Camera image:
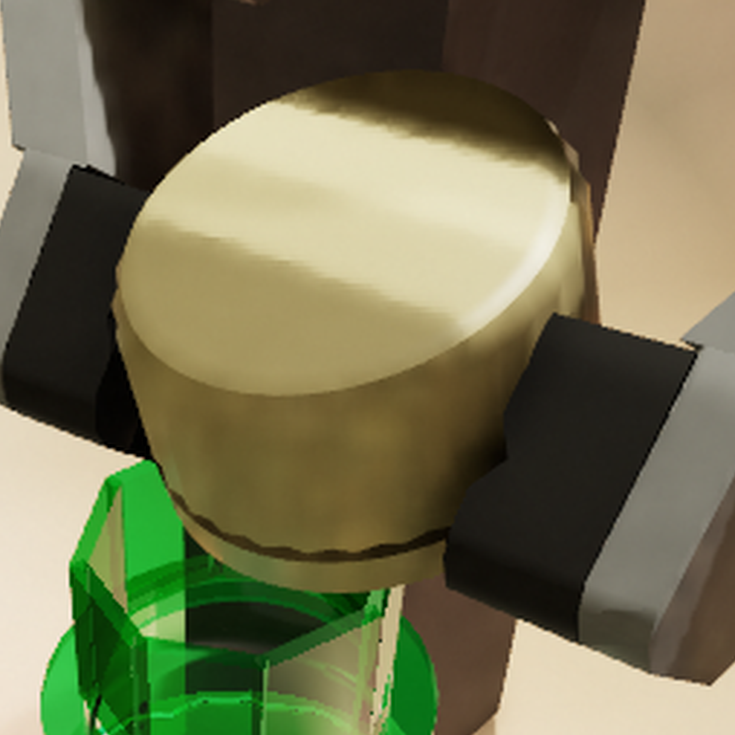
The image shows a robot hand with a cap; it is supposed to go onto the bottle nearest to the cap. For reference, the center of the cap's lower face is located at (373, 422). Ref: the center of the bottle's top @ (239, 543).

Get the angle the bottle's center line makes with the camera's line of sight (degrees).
44
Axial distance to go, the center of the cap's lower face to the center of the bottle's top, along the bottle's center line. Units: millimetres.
7 mm
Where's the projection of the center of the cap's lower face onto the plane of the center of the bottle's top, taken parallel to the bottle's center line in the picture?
(365, 497)
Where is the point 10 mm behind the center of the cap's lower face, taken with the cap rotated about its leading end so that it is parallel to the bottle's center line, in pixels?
(384, 309)
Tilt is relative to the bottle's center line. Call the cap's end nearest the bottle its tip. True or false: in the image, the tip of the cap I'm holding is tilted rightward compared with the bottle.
True
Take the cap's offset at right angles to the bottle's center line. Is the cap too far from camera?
Yes
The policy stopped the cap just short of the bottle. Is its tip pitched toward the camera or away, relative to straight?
Its tip is pitched away from the camera.
